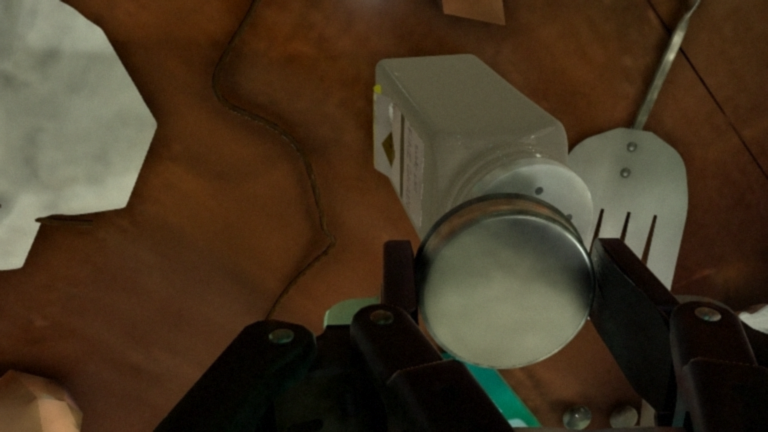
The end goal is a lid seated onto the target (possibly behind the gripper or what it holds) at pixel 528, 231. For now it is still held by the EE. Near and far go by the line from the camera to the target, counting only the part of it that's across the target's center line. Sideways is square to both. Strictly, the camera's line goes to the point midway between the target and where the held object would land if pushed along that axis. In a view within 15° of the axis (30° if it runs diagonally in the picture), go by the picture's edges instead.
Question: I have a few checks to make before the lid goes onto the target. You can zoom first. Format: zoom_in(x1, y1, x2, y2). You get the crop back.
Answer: zoom_in(280, 32, 680, 432)
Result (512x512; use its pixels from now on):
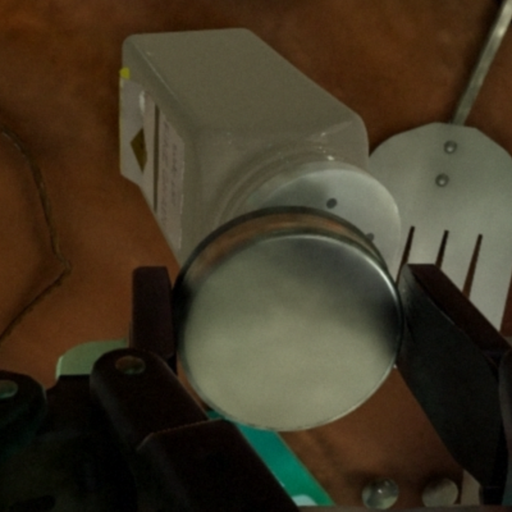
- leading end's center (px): [280, 310]
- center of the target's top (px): [318, 255]
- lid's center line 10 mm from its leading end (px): [289, 334]
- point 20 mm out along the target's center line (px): [362, 306]
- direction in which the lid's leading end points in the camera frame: [-0.01, -0.36, 0.93]
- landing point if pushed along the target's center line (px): [260, 280]

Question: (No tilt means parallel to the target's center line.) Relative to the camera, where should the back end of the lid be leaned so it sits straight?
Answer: Away from the camera

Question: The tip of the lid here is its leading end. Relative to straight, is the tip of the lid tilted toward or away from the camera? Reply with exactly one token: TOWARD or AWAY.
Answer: AWAY

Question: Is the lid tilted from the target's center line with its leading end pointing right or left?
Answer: right
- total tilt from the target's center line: 15°
